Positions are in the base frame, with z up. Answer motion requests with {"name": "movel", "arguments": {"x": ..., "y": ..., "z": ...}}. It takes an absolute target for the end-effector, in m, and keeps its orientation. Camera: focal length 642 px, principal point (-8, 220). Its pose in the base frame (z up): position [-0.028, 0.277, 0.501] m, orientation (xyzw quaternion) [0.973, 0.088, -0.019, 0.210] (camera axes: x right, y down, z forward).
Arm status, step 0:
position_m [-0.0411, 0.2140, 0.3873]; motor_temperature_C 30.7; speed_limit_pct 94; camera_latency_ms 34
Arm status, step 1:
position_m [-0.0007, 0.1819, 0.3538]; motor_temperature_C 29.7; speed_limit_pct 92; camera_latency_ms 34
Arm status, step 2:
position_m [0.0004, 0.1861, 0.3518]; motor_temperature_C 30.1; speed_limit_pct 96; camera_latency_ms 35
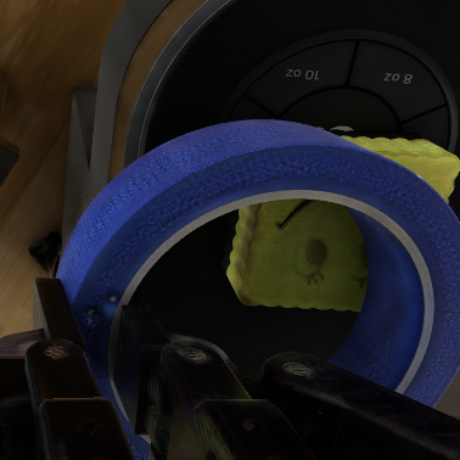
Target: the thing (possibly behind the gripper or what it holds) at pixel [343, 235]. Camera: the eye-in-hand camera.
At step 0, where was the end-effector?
[-0.0411, 0.2140, 0.3873]
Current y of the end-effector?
0.1861
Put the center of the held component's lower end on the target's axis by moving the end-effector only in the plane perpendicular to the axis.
{"name": "movel", "arguments": {"x": 0.0278, "y": 0.2076, "z": 0.3518}}
